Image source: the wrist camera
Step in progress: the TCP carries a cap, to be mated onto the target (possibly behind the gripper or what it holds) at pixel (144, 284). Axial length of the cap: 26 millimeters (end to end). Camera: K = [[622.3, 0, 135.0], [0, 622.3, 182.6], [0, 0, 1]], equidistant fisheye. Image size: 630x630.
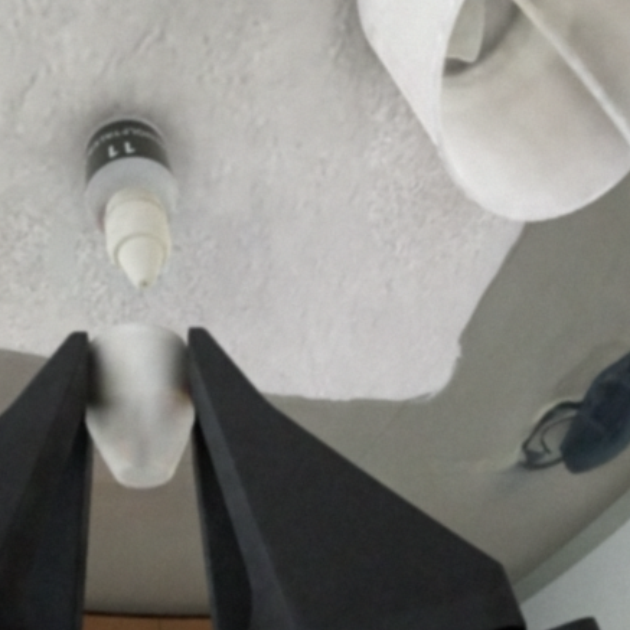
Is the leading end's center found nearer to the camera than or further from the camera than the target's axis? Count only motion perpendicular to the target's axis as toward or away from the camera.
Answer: Further
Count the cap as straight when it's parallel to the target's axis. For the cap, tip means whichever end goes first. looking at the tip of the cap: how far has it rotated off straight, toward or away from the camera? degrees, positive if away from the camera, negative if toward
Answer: -4°
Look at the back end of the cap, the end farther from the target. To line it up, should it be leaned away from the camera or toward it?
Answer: Toward it
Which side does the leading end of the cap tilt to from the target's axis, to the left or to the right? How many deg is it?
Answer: 0°
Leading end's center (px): (136, 356)
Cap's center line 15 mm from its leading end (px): (140, 423)
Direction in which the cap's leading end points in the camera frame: [-0.05, -0.57, 0.82]
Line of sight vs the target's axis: 40°
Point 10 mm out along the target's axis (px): (148, 319)
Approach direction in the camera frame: [-0.05, -0.51, 0.86]
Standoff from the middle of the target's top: 12.4 mm
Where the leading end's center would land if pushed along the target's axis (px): (132, 311)
